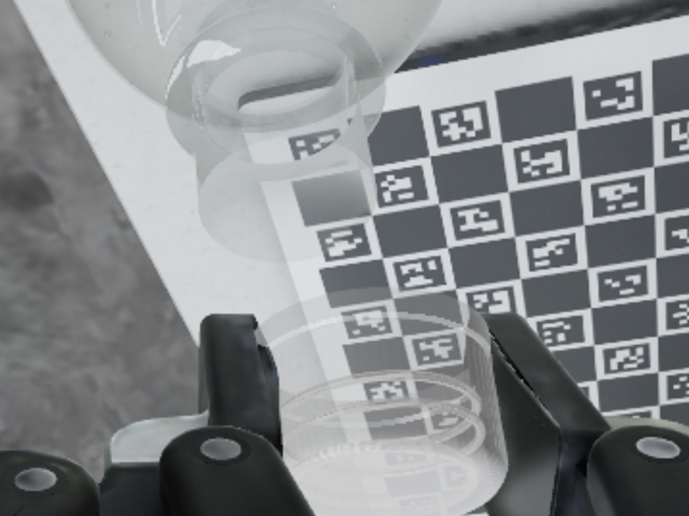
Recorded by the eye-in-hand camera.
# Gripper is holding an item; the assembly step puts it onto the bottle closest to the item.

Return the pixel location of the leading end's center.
(366, 348)
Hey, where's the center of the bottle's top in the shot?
(275, 108)
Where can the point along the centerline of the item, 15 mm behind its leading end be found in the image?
(377, 456)
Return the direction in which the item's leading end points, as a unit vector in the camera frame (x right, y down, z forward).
[0.00, -0.85, 0.53]
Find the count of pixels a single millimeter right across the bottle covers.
7.2
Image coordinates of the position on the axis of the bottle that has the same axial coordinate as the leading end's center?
(298, 292)
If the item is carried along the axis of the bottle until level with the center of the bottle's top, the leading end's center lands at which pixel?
(336, 165)
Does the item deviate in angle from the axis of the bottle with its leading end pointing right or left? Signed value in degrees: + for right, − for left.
2.4
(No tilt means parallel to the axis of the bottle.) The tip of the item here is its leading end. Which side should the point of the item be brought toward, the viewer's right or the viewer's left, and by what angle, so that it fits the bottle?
The viewer's left, 2.4°
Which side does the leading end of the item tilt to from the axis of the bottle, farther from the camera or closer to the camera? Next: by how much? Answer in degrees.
closer, 10.3°
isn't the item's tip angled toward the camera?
yes
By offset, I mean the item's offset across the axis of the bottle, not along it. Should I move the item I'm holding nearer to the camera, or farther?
I should move it nearer.
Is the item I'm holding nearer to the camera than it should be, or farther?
It's farther than it should be.
